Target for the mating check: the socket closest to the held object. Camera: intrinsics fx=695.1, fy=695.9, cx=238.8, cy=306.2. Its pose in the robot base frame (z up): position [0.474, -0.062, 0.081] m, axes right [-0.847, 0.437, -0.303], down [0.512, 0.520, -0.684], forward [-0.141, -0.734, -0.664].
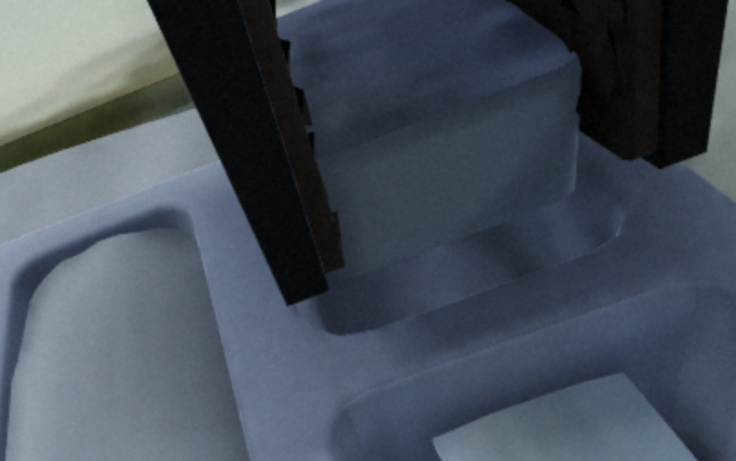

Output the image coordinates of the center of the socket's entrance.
x=417, y=197
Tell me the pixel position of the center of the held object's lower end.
x=404, y=170
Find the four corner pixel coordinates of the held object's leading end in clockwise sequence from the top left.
x=268, y=146, x=454, y=74, x=584, y=203, x=339, y=294
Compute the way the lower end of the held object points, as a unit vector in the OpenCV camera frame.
[0.29, 0.66, 0.70]
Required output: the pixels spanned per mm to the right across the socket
8.4
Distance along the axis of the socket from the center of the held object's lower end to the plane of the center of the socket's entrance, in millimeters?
3 mm
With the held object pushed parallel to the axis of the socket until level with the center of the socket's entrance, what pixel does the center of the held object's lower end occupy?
x=408, y=193
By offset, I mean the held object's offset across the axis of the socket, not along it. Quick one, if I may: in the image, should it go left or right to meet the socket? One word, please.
right
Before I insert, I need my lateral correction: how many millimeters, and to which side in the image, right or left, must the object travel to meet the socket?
1 mm, right
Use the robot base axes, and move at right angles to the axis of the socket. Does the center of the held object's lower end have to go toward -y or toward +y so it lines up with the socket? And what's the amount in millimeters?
+y, 2 mm
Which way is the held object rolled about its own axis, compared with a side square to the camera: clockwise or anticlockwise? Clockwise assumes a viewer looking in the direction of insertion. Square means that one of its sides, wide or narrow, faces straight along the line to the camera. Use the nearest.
Anticlockwise
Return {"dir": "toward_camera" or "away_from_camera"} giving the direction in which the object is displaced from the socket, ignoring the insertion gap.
{"dir": "away_from_camera"}
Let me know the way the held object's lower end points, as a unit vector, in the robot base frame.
[0.00, -0.05, -1.00]
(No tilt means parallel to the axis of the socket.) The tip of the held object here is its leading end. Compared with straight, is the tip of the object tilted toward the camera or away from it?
The tip is tilted 2° away from the camera.
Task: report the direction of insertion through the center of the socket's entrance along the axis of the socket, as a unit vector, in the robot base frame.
[0.00, 0.00, -1.00]
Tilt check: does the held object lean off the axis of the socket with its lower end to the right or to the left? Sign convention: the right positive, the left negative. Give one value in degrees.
-1
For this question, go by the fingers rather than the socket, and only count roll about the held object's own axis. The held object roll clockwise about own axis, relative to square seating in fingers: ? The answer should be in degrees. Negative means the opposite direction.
-1
